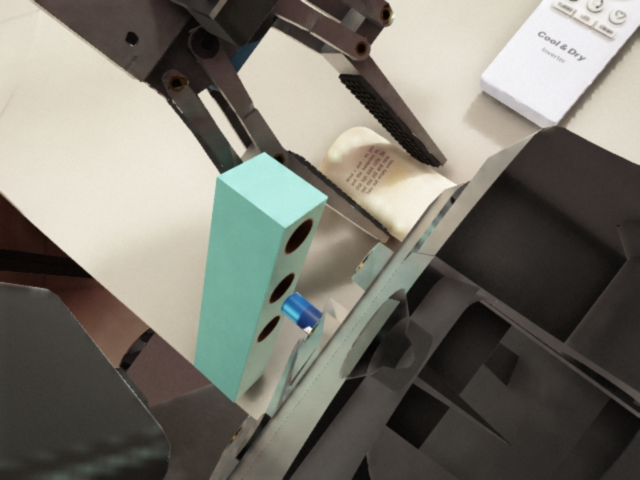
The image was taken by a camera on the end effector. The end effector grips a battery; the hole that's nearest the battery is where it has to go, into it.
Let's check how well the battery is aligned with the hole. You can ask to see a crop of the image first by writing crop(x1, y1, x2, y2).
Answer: crop(240, 260, 340, 360)
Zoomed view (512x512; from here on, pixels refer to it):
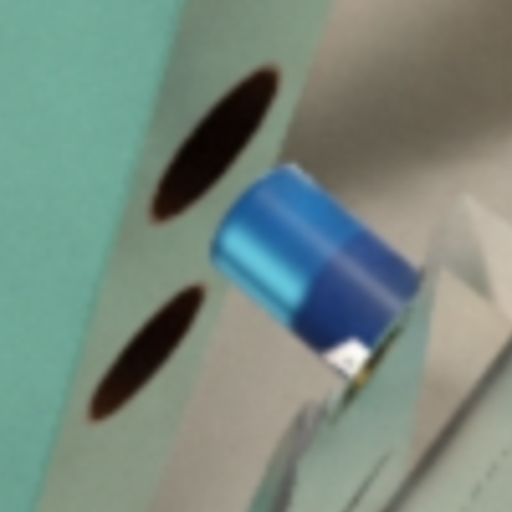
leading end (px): x=248, y=211
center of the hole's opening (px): x=216, y=144
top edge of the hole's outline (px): x=275, y=71
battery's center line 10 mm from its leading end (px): x=340, y=288
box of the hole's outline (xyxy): [152, 69, 277, 219]
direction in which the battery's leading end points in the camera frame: [-0.75, -0.56, 0.35]
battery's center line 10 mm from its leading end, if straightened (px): x=343, y=288
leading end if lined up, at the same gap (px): x=284, y=199
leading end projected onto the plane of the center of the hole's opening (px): x=178, y=154
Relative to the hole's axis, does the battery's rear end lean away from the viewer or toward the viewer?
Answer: toward
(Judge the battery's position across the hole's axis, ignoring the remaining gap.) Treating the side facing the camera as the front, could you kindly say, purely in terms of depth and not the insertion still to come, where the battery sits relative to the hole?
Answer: In front of it
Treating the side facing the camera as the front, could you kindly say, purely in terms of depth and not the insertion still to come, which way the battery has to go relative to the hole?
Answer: Toward the back
